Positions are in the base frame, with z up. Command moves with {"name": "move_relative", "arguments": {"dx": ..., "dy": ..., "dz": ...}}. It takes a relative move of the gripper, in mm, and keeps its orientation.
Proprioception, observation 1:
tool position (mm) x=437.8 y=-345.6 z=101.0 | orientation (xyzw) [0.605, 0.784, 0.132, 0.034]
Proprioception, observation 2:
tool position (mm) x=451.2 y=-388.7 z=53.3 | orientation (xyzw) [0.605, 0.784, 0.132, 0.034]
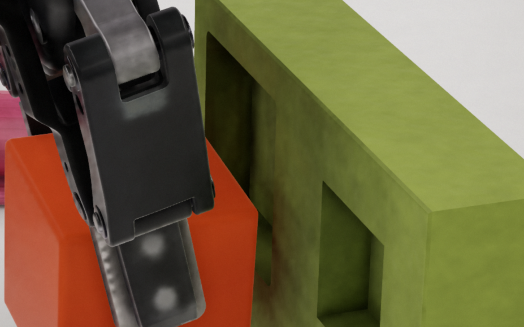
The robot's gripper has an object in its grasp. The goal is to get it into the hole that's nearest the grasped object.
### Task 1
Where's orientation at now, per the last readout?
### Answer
[0.605, 0.784, 0.132, 0.034]
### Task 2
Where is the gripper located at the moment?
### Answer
x=451.2 y=-388.7 z=53.3
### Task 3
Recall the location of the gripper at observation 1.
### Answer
x=437.8 y=-345.6 z=101.0
